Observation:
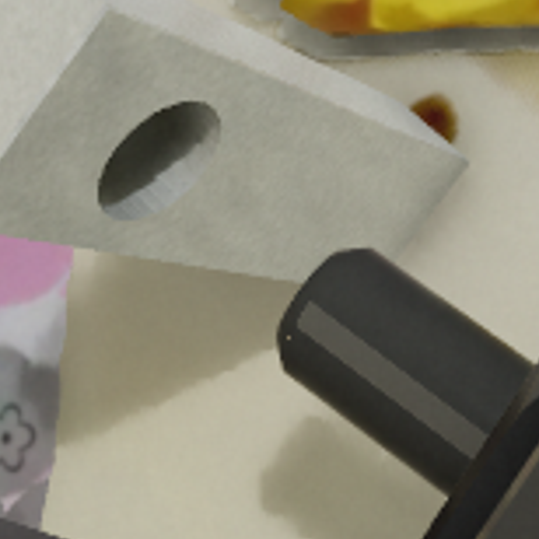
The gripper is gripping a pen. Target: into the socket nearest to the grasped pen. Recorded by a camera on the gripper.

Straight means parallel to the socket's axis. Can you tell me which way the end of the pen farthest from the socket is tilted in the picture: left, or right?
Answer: Right
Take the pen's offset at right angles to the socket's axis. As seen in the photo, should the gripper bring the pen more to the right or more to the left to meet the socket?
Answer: It should bring it more to the left.
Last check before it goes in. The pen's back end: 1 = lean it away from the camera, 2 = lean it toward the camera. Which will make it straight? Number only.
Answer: 2
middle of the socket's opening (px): [161, 161]
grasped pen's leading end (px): [310, 295]
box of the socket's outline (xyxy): [98, 101, 221, 220]
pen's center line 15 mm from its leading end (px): [405, 365]
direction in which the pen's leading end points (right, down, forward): [-0.80, -0.54, 0.26]
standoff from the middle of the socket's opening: 30.7 mm
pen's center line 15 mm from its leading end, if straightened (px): [389, 374]
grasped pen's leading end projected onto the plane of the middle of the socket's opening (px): [168, 153]
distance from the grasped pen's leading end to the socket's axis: 1.6 mm
